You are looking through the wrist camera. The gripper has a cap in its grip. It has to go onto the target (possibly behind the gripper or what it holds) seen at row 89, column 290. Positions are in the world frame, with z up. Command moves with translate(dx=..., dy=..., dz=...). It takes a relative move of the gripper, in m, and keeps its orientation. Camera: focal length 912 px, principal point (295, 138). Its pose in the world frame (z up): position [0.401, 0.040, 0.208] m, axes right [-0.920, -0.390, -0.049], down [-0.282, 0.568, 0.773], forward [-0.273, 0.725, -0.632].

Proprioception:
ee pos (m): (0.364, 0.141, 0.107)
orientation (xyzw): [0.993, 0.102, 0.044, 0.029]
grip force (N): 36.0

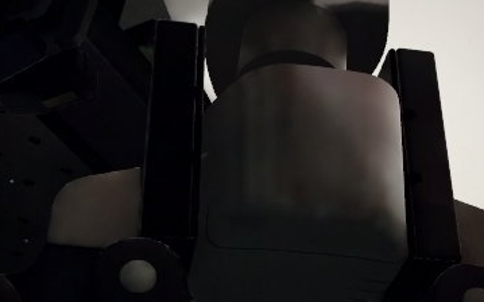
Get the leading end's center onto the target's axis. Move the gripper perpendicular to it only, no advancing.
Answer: translate(dx=0.000, dy=0.003, dz=0.000)
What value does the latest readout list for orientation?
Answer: [0.993, 0.102, 0.044, 0.029]
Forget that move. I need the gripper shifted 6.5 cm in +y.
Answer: translate(dx=0.000, dy=0.065, dz=0.000)
